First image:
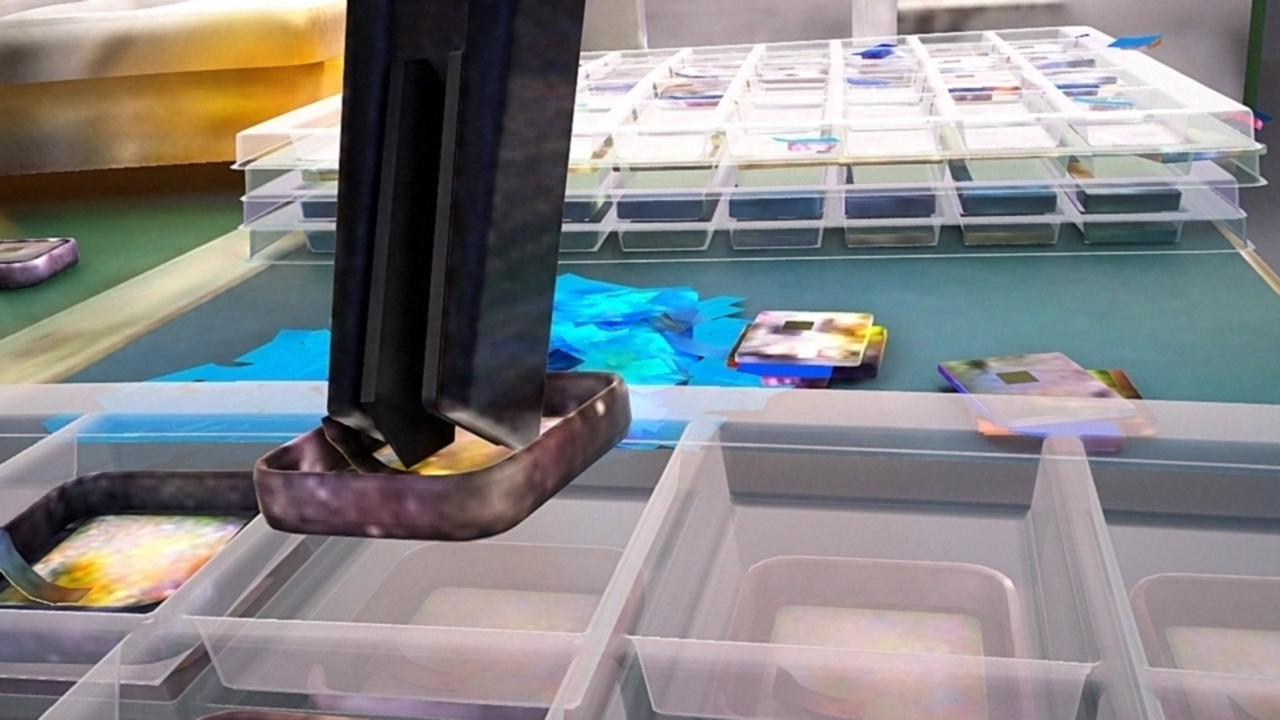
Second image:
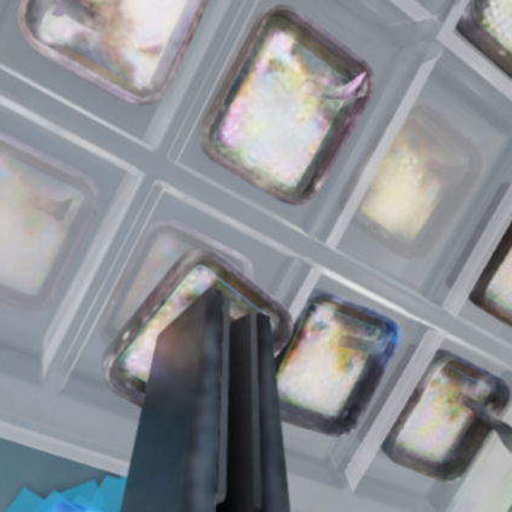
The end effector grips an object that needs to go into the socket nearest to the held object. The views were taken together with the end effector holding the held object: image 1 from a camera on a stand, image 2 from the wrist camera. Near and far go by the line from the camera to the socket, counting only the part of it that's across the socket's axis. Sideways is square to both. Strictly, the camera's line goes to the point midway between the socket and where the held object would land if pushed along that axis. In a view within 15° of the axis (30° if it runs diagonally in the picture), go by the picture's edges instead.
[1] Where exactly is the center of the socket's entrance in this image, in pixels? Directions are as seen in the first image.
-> (470, 505)
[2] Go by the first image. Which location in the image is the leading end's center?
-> (458, 478)
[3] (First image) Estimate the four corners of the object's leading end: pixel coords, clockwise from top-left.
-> (244, 536), (429, 425), (647, 427), (498, 550)
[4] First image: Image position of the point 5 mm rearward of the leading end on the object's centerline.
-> (452, 445)
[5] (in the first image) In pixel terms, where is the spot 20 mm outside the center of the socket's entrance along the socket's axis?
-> (456, 370)
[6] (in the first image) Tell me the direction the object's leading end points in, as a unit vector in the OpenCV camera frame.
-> [0.13, 0.96, 0.25]
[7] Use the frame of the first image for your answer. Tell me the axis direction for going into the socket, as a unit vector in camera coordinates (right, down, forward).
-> [0.05, 0.95, 0.32]
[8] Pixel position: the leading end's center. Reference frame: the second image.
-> (195, 337)
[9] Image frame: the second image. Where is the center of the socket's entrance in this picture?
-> (189, 324)
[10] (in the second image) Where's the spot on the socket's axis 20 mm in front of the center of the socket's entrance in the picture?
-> (204, 349)
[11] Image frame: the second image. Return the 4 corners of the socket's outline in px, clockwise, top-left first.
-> (166, 180), (313, 260), (210, 446), (58, 392)
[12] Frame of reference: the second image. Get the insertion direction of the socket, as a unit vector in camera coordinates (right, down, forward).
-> [-0.25, -0.25, 0.94]
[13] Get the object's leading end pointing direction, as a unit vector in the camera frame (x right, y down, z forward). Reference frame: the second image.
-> [-0.30, -0.33, 0.90]
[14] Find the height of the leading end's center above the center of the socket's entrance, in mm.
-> 3 mm
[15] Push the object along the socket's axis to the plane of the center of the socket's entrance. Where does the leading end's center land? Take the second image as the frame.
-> (193, 333)
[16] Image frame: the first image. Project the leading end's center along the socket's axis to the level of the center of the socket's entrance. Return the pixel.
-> (460, 498)
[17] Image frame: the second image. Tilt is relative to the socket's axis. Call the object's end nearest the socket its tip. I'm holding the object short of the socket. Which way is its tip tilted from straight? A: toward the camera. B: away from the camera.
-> A
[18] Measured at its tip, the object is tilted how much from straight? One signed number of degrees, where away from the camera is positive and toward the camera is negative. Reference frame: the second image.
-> -6°
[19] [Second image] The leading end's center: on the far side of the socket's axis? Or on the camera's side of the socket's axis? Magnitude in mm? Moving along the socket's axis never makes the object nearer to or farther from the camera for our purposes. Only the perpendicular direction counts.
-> far side, 3 mm
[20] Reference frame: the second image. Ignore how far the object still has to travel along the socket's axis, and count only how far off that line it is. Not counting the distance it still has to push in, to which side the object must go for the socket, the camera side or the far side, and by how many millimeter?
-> To the camera side, 3 mm.
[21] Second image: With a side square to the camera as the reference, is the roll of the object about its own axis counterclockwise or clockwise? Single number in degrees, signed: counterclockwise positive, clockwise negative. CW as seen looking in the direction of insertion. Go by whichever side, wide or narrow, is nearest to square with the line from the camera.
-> 22
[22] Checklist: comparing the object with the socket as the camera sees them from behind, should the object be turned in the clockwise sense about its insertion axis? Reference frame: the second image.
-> No
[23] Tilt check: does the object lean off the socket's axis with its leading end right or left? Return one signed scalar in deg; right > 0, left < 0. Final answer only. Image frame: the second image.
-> 0
